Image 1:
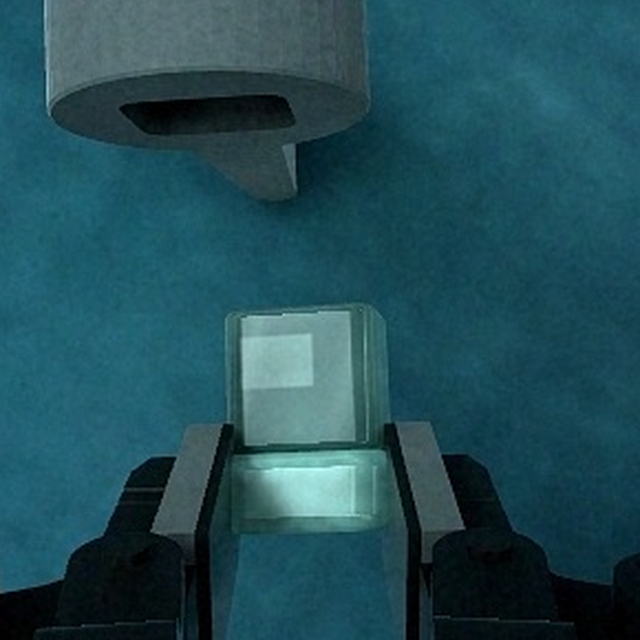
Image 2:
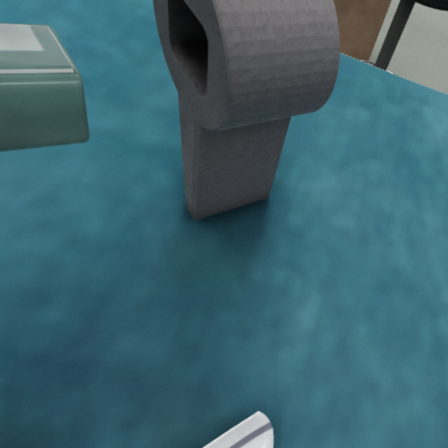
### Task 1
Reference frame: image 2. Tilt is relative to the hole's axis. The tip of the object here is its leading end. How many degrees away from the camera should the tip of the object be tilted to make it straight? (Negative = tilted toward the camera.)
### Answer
-3.3°

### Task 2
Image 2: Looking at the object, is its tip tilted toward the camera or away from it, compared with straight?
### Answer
away

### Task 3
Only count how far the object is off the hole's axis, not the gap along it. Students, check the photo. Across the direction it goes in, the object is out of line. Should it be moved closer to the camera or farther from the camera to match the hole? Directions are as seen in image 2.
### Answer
Farther

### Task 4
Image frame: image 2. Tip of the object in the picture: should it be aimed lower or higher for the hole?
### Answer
higher

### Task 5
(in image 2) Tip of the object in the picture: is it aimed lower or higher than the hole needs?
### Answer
lower

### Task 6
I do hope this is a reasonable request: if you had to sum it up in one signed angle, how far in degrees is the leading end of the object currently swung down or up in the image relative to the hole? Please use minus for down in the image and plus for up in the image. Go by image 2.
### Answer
-4.6°

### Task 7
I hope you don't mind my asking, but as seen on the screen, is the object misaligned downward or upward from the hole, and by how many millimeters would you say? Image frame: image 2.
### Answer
Downward, 7 mm
